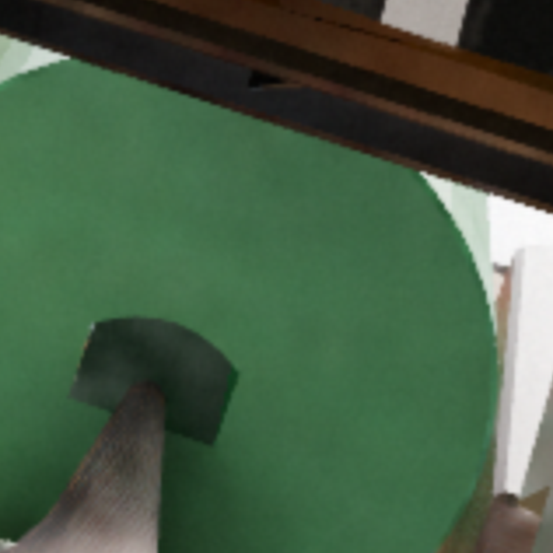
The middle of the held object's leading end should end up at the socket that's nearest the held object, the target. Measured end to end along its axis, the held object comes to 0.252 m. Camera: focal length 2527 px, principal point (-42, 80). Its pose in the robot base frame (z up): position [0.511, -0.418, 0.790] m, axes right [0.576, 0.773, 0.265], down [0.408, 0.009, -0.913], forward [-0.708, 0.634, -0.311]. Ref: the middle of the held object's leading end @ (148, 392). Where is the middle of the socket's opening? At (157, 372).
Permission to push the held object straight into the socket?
Yes. It's lined up and straight, so slide it straight in.

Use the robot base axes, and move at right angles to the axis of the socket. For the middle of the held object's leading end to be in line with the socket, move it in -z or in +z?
+z

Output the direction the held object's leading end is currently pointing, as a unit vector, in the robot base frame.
[-0.67, 0.74, 0.00]

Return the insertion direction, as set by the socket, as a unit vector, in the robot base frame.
[-0.68, 0.74, 0.00]

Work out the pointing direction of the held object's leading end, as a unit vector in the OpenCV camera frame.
[0.19, -0.27, 0.95]

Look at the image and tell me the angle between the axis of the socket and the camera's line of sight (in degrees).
23.1°

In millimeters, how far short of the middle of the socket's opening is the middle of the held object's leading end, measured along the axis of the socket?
1.0 mm

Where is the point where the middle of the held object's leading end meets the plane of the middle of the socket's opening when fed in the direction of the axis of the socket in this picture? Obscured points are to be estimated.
(149, 387)

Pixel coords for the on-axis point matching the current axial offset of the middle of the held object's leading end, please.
(156, 376)
